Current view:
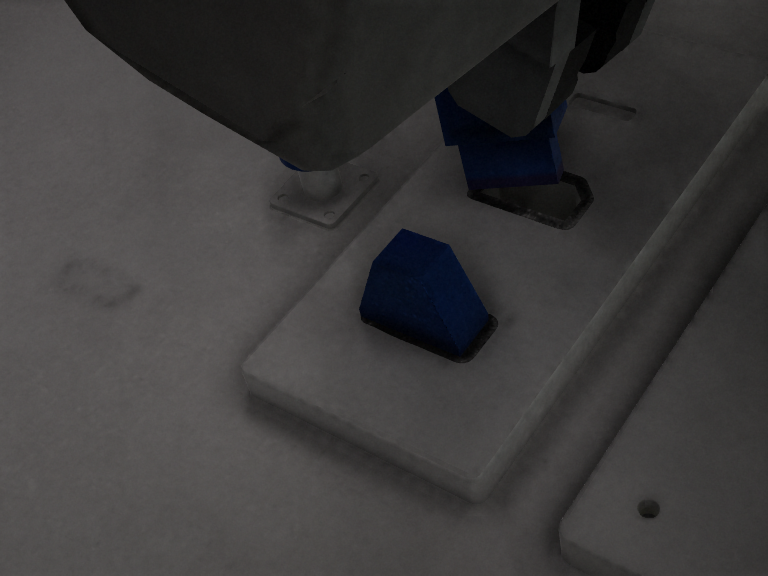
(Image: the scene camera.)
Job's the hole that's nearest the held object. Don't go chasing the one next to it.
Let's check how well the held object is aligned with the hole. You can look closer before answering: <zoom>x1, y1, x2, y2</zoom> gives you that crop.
<zoom>420, 90, 650, 320</zoom>
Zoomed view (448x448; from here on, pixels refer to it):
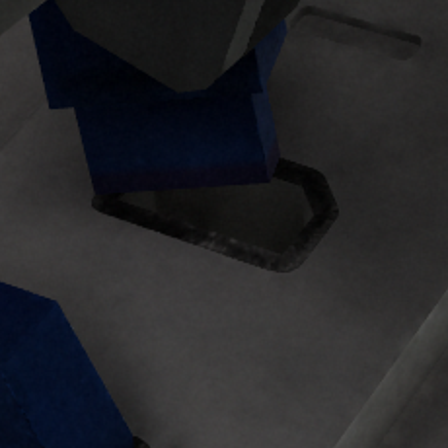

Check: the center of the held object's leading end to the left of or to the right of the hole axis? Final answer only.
Left

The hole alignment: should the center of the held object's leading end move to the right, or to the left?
Right

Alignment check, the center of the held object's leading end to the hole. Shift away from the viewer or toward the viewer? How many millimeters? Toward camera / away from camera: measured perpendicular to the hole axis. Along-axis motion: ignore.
Toward, 2 mm

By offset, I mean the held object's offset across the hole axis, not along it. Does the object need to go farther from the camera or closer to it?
Closer to the camera, by 2 mm.

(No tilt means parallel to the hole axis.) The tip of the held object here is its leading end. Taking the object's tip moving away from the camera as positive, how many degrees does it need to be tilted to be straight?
14°
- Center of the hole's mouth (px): [223, 196]
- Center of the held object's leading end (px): [190, 169]
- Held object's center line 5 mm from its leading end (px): [180, 125]
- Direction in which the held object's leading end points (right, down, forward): [0.24, 0.82, 0.53]
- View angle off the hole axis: 47°
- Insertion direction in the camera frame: [0.17, 0.68, 0.72]
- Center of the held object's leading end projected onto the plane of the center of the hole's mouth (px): [192, 188]
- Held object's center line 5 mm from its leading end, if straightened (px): [185, 131]
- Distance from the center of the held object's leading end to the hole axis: 3 mm
